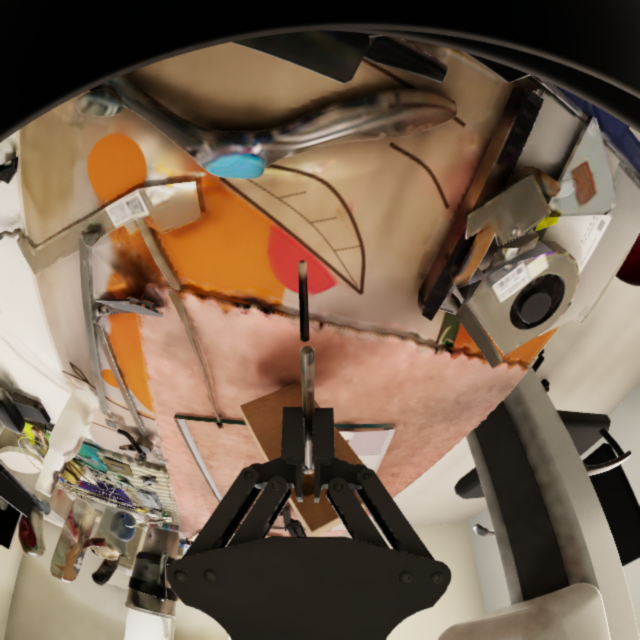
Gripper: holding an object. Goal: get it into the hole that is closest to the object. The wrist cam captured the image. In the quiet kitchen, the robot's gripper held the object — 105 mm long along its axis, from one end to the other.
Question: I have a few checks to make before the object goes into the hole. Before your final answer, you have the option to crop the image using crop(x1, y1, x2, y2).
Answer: crop(270, 440, 370, 540)
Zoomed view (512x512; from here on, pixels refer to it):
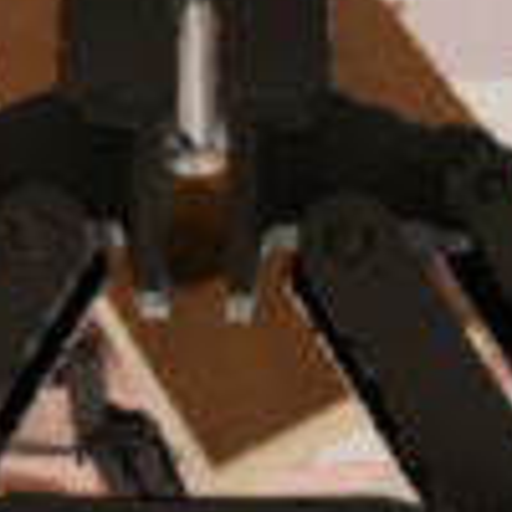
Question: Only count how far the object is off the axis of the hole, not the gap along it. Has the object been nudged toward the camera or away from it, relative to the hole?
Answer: Toward it
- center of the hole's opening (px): (183, 232)
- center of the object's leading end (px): (199, 139)
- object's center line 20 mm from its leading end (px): (194, 30)
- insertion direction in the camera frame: [-0.01, 0.79, 0.61]
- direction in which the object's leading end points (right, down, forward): [-0.01, 0.81, 0.59]
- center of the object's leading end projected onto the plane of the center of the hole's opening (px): (204, 252)
